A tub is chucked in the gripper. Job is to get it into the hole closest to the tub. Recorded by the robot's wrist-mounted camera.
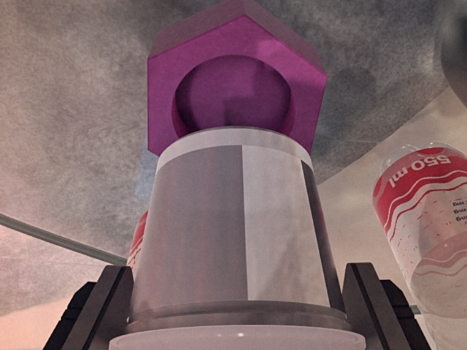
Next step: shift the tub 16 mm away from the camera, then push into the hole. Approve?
Not yet. Swing the tub's tail end 29° towards the camera, pivoting on its leading end. Then make that move, and guide it straight in.
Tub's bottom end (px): [234, 165]
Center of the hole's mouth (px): [233, 115]
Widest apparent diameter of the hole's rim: 124 px
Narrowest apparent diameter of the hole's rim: 112 px
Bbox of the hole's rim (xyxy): [171, 55, 295, 167]
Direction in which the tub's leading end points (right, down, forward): [-0.01, -0.89, 0.45]
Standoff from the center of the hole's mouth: 71 mm
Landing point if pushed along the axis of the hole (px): [232, 84]
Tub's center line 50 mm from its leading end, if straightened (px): [237, 273]
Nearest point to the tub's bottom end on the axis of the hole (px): [235, 202]
